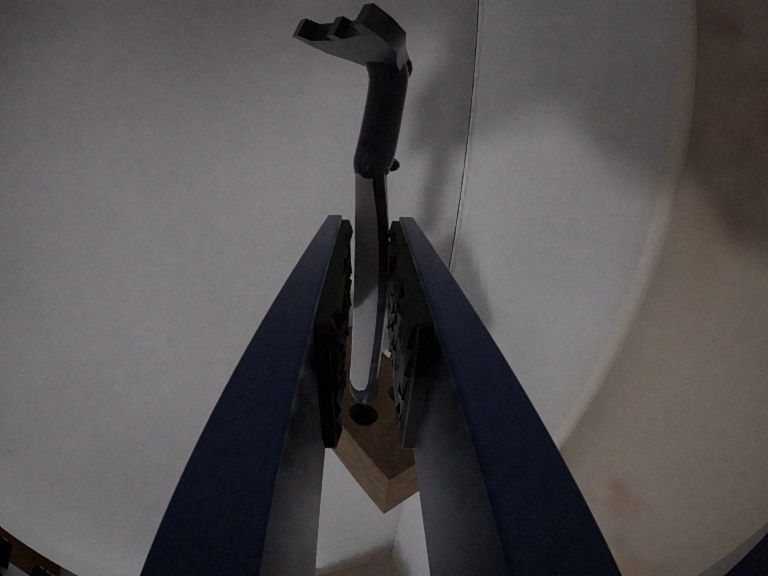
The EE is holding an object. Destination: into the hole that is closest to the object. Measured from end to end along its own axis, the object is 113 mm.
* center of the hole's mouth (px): [363, 413]
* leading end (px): [363, 395]
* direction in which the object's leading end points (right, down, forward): [-0.06, 0.79, 0.60]
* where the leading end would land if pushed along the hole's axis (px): [363, 413]

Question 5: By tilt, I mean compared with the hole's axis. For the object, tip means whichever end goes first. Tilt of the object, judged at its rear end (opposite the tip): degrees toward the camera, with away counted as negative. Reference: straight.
8°

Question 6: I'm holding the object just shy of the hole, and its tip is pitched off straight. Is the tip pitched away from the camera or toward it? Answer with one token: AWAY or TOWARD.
AWAY

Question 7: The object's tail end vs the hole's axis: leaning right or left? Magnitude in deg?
0°
